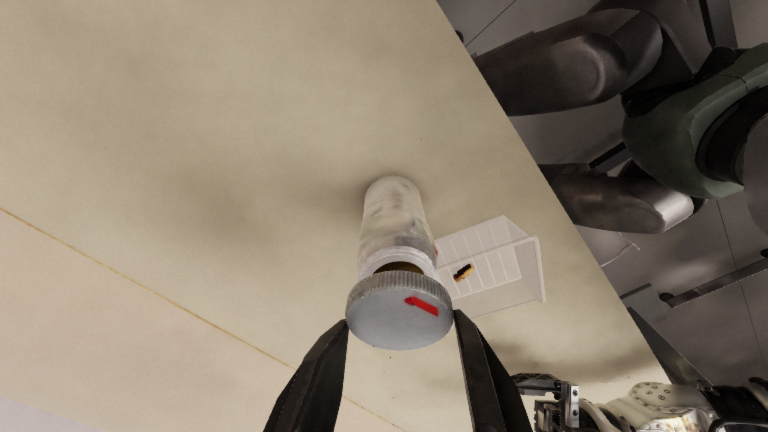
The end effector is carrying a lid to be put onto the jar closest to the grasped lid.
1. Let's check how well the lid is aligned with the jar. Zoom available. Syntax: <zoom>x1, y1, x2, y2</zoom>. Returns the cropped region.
<zoom>320, 180, 490, 350</zoom>
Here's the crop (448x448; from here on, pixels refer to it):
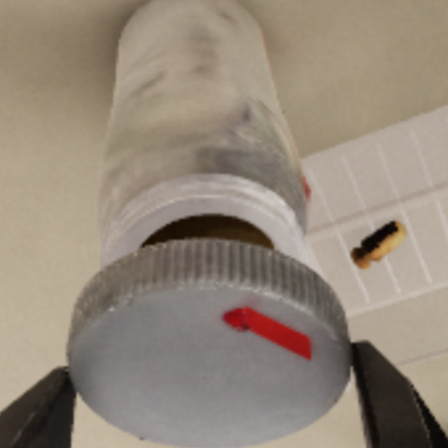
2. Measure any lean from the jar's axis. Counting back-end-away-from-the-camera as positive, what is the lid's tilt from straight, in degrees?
5 degrees
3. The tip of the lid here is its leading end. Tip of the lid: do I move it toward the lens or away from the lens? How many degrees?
Away from the lens, 5°
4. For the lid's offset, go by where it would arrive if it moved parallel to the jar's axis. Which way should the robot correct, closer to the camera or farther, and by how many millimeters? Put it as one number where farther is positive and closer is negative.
+5.5 mm
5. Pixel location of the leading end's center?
[207, 332]
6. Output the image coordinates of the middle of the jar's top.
[204, 277]
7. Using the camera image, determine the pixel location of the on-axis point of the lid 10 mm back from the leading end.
[207, 381]
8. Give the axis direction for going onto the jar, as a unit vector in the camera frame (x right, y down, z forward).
[0.00, -0.49, 0.87]
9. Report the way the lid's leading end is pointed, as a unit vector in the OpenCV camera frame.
[0.04, -0.57, 0.82]
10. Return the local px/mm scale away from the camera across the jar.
3.4
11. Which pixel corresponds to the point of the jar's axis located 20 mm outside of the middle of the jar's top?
[209, 354]
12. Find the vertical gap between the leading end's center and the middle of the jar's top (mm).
19.8 mm
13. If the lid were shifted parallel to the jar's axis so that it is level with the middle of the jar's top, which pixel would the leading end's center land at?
[202, 258]
